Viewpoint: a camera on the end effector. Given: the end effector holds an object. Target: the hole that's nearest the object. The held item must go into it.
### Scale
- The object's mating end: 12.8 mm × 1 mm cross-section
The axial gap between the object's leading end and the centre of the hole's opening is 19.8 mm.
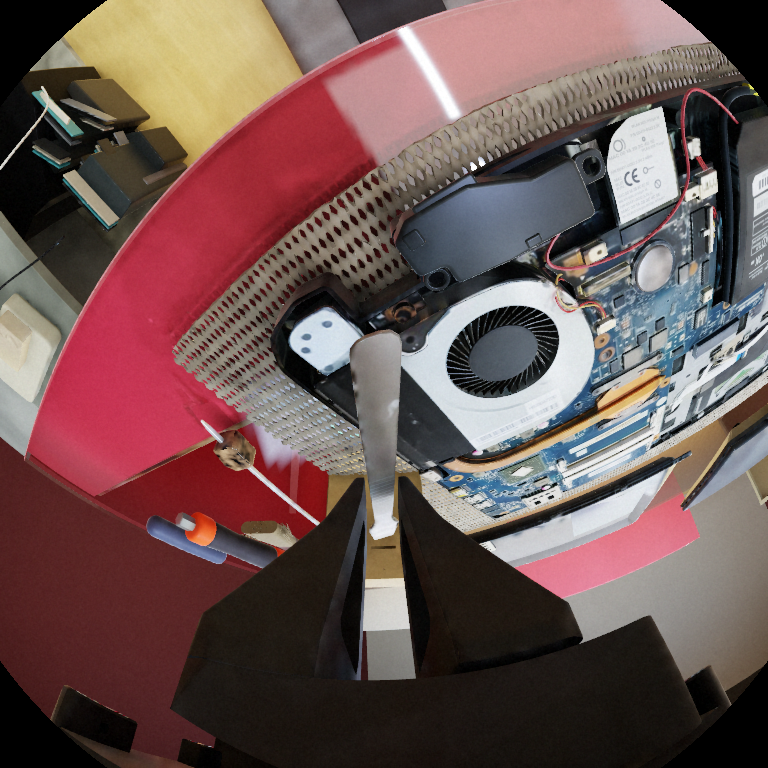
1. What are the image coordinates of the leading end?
(384, 536)

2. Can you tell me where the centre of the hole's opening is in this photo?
(383, 547)

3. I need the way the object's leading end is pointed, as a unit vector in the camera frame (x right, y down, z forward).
[0.02, 0.69, 0.72]

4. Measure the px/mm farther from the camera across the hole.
1.7

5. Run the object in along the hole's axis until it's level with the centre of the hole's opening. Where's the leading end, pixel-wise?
(384, 547)

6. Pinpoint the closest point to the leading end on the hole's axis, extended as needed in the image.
(382, 537)

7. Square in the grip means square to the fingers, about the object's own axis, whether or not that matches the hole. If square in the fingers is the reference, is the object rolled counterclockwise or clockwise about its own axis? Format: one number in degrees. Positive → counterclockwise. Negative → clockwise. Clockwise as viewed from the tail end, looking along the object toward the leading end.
18

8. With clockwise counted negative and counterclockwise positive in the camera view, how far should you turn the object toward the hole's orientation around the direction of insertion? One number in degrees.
-18°

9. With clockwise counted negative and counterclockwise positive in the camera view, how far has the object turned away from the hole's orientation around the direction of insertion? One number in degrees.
+18°

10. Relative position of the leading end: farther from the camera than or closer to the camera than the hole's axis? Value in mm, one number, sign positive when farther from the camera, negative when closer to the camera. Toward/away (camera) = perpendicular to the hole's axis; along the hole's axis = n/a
0.1

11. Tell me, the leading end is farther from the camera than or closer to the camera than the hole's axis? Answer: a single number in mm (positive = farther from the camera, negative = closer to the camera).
0.1
